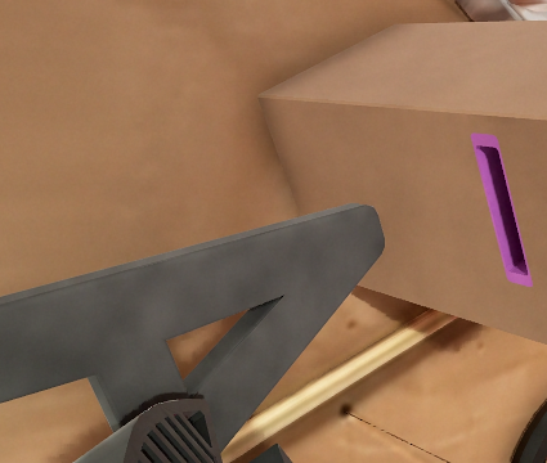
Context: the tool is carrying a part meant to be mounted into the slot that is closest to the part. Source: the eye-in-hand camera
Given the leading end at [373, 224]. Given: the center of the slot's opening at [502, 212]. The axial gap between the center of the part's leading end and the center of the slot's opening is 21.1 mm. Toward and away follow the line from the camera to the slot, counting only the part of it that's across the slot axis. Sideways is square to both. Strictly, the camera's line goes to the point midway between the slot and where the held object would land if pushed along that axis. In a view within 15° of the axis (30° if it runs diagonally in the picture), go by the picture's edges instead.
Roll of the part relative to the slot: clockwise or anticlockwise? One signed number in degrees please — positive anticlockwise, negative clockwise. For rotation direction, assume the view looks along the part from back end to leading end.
-1
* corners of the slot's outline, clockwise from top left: [474, 145], [497, 147], [528, 276], [507, 271]
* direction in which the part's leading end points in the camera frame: [0.65, -0.46, 0.60]
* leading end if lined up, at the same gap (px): [410, 280]
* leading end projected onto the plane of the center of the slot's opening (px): [468, 160]
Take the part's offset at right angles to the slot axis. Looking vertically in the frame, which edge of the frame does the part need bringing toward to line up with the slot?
The bottom edge
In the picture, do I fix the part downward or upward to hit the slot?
Fix it downward in the picture.
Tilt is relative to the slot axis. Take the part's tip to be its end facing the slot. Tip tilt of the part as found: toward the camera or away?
As found, the tip is tilted 5° away from the camera.
